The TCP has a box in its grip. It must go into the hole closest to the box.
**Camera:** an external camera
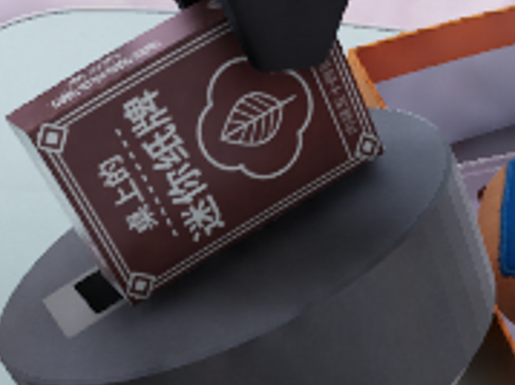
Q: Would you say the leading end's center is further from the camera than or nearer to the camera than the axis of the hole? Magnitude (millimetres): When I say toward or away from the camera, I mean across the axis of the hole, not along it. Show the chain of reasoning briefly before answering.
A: Leading end at (243, 213), hole at (209, 222)
Gap along the axis ≈ 2.8 mm
Pushed straight in, it lands at (249, 224)
Its miss has a component of 18.9 px nearer to the camera
Scale that way ≈ 1.77 px/mm
Offset = 18.9 / 1.77 = 10.7 mm
=> 10.7 mm nearer

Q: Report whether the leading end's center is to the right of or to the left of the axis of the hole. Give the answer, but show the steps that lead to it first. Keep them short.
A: Leading end at (243, 213), hole at (209, 222)
Gap along the axis ≈ 2.8 mm
Pushed straight in, it lands at (249, 224)
Its miss has a component of 34.4 px to the right
Scale that way ≈ 4.68 px/mm
Offset = 34.4 / 4.68 = 7.4 mm
=> right

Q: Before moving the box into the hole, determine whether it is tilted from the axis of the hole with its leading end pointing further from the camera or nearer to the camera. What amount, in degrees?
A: 4° further

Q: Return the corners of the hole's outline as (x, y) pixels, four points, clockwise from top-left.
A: (72, 285), (307, 145), (353, 161), (96, 315)

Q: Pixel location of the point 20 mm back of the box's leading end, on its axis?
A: (202, 131)

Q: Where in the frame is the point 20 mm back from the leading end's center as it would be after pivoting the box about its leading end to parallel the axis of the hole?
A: (200, 130)
